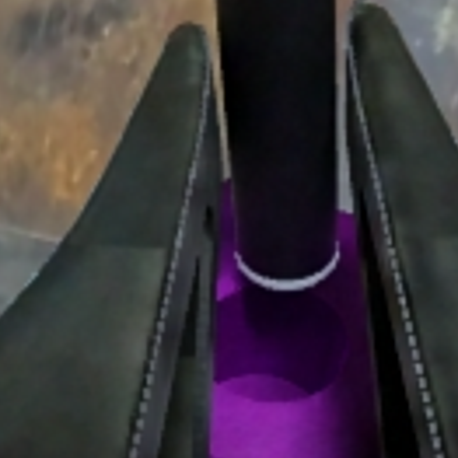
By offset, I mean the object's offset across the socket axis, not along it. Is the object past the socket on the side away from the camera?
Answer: Yes

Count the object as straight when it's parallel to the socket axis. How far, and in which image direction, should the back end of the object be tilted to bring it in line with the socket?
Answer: 7.1° to the right

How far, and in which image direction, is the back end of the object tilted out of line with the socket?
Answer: 7.1° to the left

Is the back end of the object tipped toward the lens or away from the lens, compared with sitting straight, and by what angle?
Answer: Away from the lens, 4.6°

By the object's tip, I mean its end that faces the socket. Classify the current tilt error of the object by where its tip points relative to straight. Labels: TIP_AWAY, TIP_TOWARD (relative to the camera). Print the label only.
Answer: TIP_TOWARD

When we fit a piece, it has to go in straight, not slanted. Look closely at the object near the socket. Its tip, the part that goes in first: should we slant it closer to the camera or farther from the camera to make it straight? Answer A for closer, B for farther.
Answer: B
